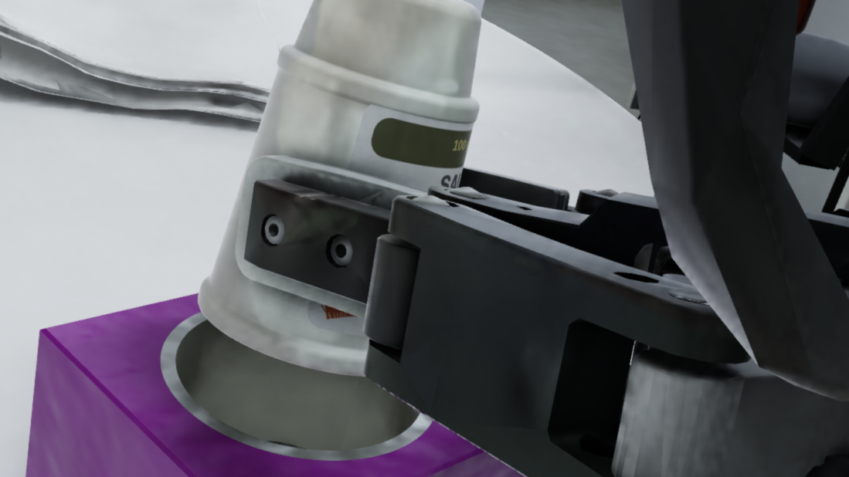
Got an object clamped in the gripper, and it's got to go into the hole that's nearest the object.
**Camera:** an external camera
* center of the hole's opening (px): (301, 372)
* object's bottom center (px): (310, 330)
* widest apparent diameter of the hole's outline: 251 px
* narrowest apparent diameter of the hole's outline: 135 px
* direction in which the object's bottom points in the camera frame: [-0.26, 0.93, 0.24]
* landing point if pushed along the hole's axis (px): (300, 371)
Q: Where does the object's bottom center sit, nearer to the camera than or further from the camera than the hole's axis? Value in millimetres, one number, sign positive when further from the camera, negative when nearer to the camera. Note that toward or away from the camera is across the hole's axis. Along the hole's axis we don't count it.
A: 0.3
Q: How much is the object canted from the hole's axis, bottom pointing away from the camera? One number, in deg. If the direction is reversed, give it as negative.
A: -12
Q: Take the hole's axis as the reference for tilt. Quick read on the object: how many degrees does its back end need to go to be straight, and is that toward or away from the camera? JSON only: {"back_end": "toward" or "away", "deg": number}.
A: {"back_end": "toward", "deg": 12}
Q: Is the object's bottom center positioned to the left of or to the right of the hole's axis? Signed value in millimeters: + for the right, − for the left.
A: -0.2
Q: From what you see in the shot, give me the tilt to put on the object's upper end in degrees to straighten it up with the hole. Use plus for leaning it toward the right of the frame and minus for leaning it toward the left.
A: -2°
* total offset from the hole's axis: 0.4 mm
